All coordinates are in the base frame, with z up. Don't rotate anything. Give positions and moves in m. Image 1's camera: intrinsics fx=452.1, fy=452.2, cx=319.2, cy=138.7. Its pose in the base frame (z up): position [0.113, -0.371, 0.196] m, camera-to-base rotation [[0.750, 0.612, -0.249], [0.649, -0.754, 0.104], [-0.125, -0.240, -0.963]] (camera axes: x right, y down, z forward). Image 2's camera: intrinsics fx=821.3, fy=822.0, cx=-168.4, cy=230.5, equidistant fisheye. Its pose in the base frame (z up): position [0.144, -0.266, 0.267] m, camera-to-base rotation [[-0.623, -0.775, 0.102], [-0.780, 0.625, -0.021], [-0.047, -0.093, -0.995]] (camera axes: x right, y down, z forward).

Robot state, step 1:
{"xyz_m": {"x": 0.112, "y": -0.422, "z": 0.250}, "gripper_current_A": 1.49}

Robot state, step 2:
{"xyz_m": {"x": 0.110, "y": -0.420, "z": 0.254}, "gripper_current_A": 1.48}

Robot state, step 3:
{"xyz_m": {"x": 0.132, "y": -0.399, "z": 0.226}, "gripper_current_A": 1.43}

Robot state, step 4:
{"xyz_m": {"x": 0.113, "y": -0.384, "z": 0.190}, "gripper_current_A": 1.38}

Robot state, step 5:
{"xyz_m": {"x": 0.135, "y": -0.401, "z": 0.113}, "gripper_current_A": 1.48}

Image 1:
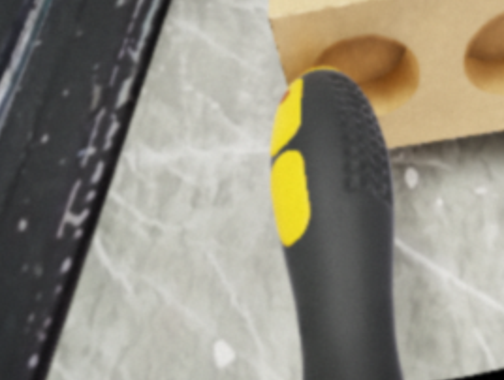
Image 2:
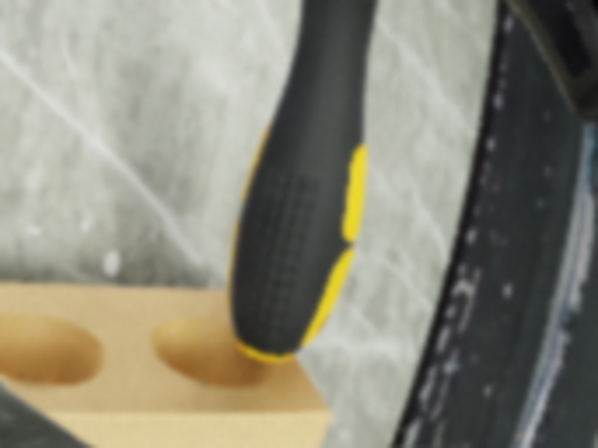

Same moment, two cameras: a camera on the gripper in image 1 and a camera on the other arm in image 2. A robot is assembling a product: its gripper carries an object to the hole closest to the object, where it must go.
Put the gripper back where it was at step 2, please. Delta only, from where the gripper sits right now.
{"x": -0.025, "y": -0.019, "z": 0.141}
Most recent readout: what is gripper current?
1.48 A
